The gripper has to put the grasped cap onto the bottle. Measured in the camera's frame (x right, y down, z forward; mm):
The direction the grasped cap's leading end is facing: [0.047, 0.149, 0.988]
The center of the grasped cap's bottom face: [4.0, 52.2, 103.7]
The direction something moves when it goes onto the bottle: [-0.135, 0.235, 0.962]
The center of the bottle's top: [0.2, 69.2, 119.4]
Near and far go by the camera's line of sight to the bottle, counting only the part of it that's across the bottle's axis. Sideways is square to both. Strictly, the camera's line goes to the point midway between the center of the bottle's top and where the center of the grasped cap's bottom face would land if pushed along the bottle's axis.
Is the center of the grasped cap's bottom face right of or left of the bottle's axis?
Right

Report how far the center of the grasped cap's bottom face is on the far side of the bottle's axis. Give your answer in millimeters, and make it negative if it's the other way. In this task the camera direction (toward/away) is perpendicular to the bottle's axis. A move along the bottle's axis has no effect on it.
-10.4

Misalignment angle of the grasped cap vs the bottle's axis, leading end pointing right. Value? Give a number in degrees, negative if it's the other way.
+12
